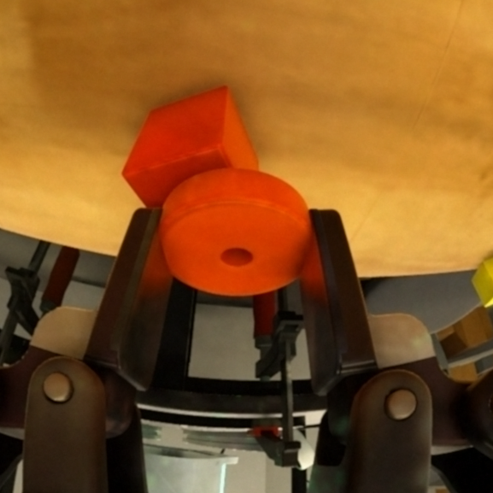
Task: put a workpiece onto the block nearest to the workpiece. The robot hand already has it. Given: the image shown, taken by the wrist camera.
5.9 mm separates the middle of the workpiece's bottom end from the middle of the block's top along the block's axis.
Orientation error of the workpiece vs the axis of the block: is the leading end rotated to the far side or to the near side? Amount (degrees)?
far side, 3°
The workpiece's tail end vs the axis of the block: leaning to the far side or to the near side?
near side
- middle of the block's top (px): (194,205)
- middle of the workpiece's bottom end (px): (235,225)
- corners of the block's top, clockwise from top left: (118,173), (220,143), (263,232), (176,248)
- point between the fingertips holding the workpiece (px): (236,234)
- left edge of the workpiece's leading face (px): (162,217)
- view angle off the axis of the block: 48°
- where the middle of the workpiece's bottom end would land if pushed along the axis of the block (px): (236,208)
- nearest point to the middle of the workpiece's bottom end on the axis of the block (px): (191,223)
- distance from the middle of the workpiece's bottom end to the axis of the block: 11 mm
